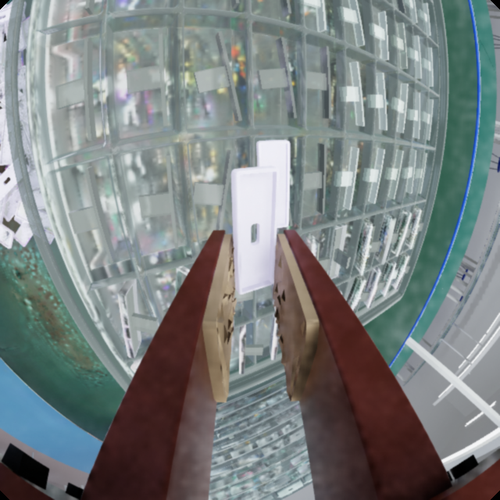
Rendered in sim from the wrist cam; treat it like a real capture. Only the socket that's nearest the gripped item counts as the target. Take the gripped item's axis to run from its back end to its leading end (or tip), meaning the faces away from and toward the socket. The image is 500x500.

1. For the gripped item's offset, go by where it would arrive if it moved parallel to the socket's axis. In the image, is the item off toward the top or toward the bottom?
Bottom
